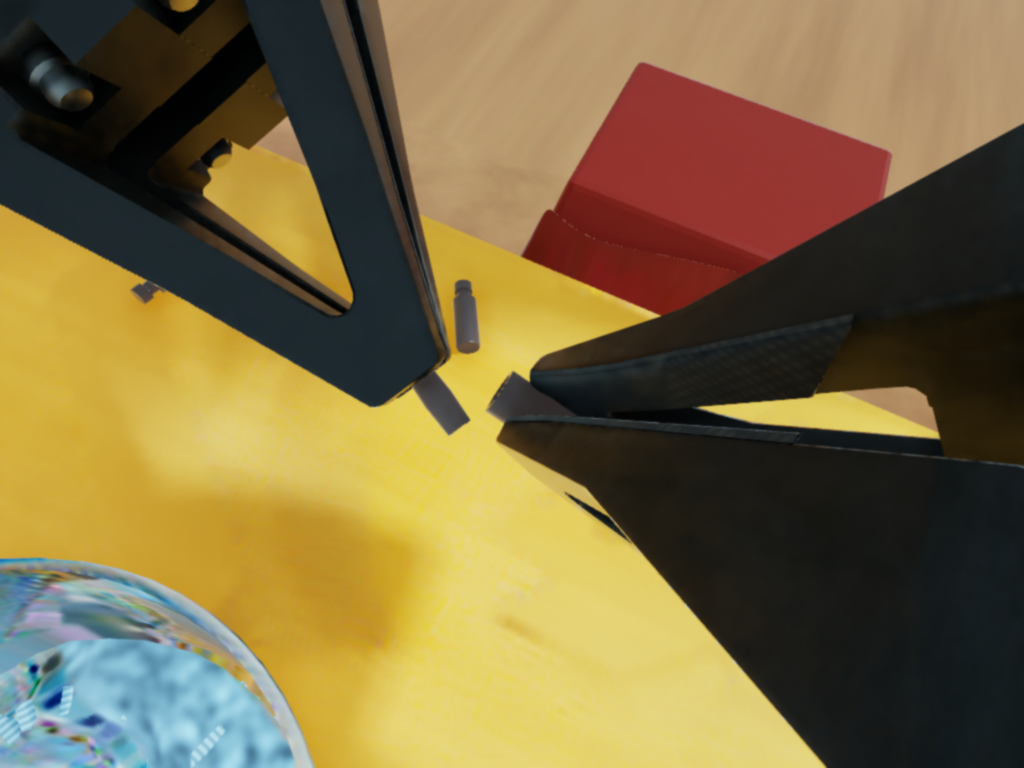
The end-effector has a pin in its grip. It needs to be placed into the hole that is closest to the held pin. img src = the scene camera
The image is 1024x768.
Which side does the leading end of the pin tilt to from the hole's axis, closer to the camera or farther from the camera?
Closer
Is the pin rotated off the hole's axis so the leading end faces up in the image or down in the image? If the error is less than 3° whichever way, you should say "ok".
Down
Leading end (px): [459, 428]
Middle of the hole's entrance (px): [499, 390]
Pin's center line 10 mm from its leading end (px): [424, 380]
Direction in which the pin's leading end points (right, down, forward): [0.60, 0.80, -0.05]
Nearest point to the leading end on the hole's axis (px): [489, 384]
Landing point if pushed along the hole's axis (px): [470, 435]
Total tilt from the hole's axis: 20°
